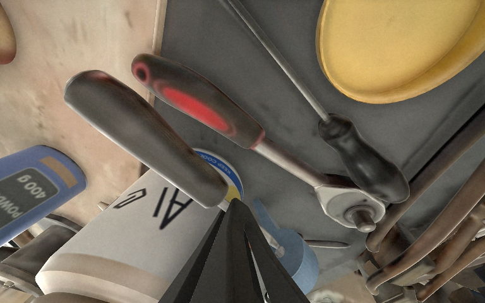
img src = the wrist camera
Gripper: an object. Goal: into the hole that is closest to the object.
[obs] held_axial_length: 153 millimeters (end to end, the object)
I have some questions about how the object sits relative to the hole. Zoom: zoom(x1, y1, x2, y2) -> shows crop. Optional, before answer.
zoom(230, 203, 330, 303)
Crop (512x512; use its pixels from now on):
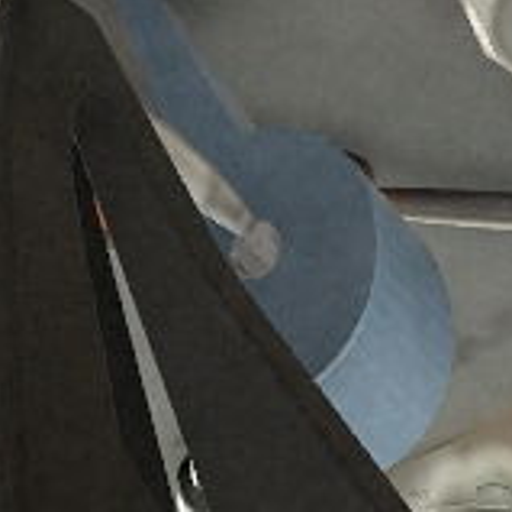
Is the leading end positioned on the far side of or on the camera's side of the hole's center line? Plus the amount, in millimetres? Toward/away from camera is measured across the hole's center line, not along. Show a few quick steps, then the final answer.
Leading end at (248, 225), hole at (255, 248)
Gap along the axis ≈ 3.6 mm
Pushed straight in, it lands at (261, 238)
Its miss has a component of 0.6 px away from the camera
Scale that way ≈ 5.86 px/mm
Offset = 0.6 / 5.86 = 0.1 mm
Answer: 0.1 mm to the far side
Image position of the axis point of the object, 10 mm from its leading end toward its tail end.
(208, 191)
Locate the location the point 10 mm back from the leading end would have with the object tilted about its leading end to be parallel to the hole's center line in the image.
(210, 188)
